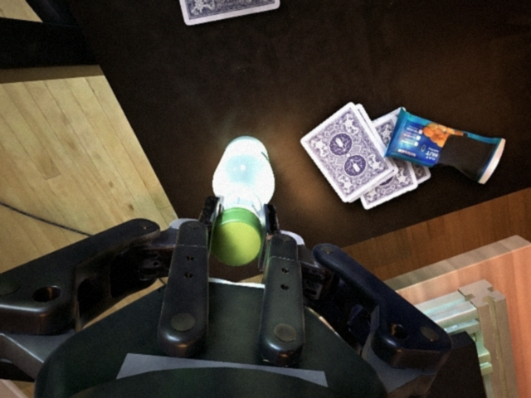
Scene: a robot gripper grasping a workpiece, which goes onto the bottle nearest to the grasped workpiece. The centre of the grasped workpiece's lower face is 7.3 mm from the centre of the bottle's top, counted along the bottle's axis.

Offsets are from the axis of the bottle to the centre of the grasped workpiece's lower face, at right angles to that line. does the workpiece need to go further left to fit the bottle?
no

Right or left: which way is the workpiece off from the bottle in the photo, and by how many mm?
Left, 1.6 mm
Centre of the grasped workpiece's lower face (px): [237, 229]
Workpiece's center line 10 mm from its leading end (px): [236, 238]
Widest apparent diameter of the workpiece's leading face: 50 px
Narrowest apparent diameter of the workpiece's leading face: 44 px
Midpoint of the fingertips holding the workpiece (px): [238, 216]
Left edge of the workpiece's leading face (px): [212, 227]
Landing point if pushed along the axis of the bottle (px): [237, 224]
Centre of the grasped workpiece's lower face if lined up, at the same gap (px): [240, 227]
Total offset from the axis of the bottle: 2.3 mm
